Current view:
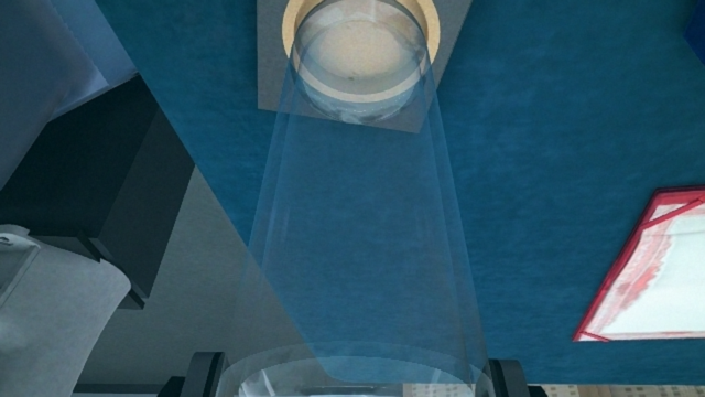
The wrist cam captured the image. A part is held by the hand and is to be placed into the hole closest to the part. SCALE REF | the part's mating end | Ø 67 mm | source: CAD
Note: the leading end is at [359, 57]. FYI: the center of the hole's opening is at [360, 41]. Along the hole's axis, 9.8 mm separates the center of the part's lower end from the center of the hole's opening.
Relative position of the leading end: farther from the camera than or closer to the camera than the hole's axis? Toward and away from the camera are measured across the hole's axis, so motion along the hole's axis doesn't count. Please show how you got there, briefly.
Leading end at [359, 57], hole at [360, 41]
Gap along the axis ≈ 9.8 mm
Pushed straight in, it lands at [360, 46]
Its miss has a component of 5.1 px farther from the camera
Scale that way ≈ 1.75 px/mm
Offset = 5.1 / 1.75 = 2.9 mm
So: Farther
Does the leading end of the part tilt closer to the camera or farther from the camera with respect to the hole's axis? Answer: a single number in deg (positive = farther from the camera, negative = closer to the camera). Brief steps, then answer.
Leading end at [359, 57]
50 mm back along its center line: [357, 120]
If it were straight, that would be at [355, 127]
The difference has a component of 7.3 px closer to the camera
At about 1.75 px/mm, that's 7.3 / 1.75 = 4.2 mm
Its back end leans asin(4.2 / 50) = 5° that way, so its leading end points farther from the camera
So: 5
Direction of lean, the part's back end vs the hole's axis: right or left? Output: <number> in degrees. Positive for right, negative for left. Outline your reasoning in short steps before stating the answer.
Leading end at [359, 57]
50 mm back along its center line: [357, 120]
If it were straight, that would be at [355, 127]
The difference has a component of 2.0 px right
At about 2.35 px/mm, that's 2.0 / 2.35 = 0.9 mm
Its back end leans asin(0.9 / 50) = 1° that way, so its leading end points left
So: 1
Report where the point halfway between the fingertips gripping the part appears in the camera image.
[355, 371]
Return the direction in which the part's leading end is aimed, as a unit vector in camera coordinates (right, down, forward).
[0.02, -0.74, 0.67]
